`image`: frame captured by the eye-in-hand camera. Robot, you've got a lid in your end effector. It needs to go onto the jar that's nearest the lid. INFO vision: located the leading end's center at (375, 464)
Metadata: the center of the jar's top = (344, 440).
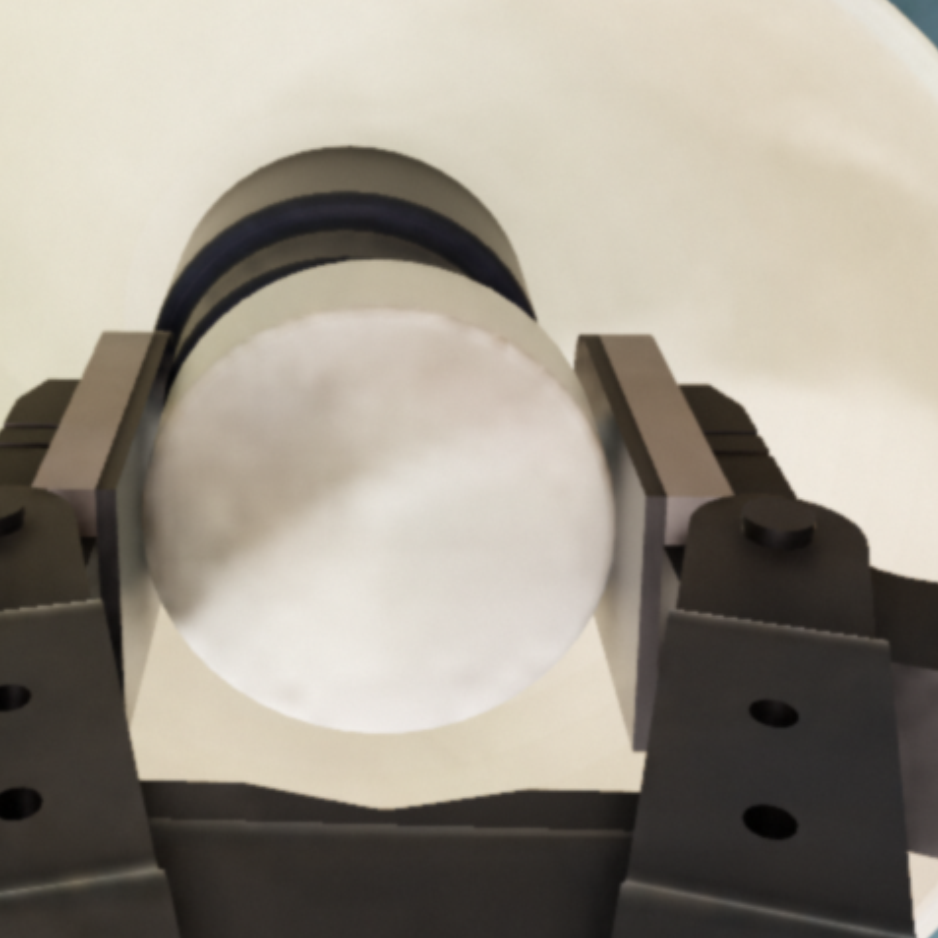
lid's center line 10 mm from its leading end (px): (376, 517)
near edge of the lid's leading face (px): (377, 256)
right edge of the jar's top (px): (530, 443)
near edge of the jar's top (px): (345, 265)
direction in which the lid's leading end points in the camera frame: [0.06, -0.27, 0.96]
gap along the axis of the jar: 2 mm
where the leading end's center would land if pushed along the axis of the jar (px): (375, 455)

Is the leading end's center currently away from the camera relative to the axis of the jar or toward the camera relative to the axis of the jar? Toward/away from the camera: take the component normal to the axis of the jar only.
away

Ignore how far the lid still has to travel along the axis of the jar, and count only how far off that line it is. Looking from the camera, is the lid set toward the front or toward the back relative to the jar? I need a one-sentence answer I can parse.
It is set toward the back.
